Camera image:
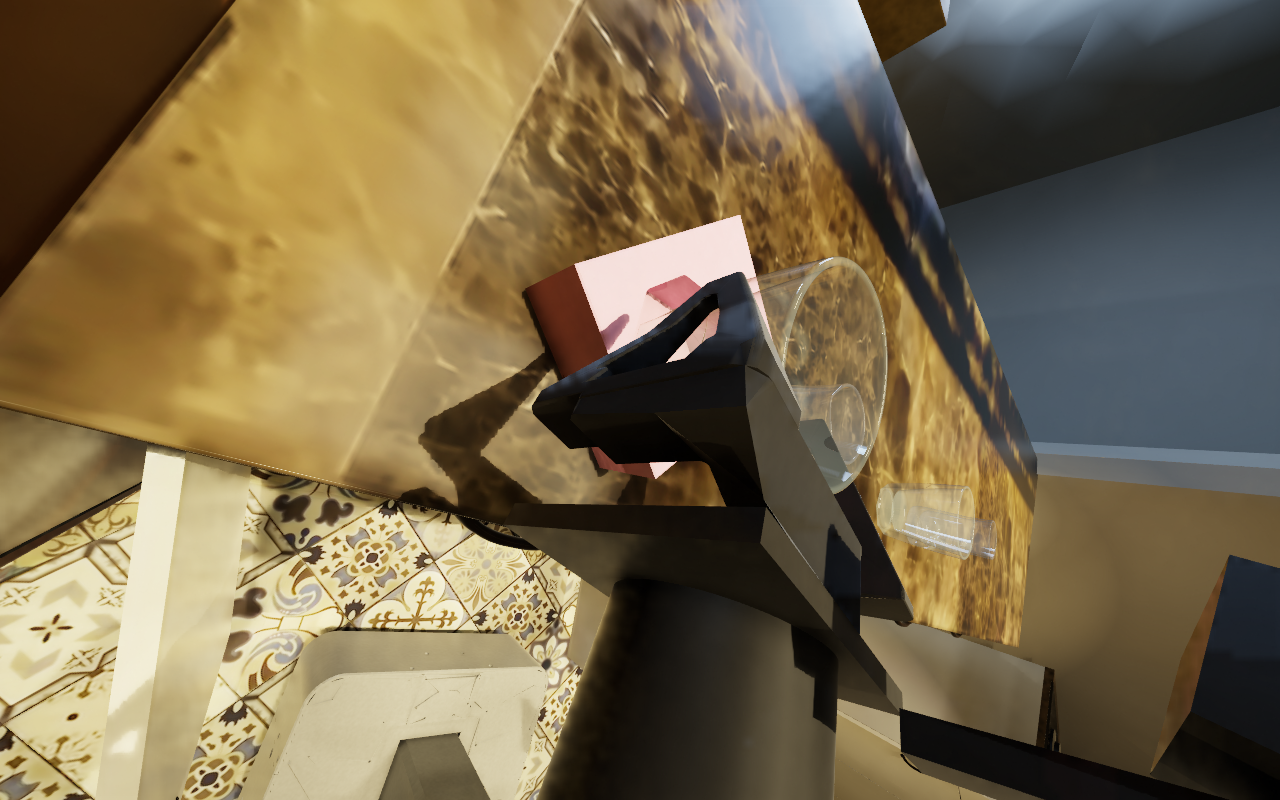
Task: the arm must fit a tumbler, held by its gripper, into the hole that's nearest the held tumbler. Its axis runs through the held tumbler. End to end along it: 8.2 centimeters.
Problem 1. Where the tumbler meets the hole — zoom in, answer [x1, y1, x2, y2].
[450, 140, 950, 640]
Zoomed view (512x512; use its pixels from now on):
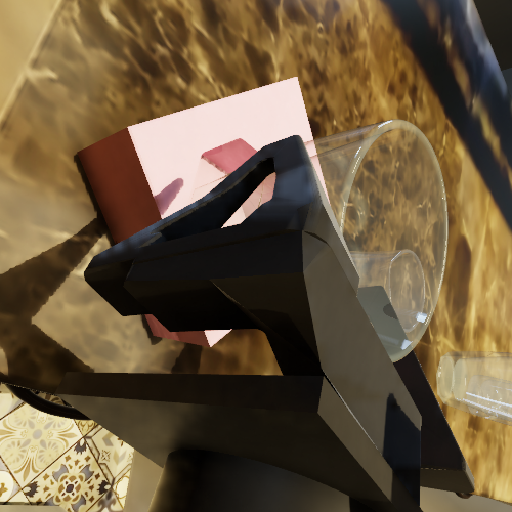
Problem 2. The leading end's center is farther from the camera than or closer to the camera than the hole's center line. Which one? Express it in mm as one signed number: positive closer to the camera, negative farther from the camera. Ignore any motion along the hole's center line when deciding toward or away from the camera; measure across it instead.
16.0
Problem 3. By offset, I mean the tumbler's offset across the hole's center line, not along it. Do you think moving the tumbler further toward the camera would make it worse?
Yes
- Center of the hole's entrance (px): [243, 213]
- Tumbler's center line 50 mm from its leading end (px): [320, 241]
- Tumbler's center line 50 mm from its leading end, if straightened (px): [320, 232]
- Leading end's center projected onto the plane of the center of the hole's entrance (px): [223, 240]
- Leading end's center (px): [227, 239]
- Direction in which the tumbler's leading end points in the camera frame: [-0.65, -0.07, 0.76]
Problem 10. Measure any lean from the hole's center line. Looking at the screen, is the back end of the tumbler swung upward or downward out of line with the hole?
downward
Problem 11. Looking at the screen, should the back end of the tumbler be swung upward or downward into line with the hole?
upward
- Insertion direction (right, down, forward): [-0.65, 0.01, 0.76]
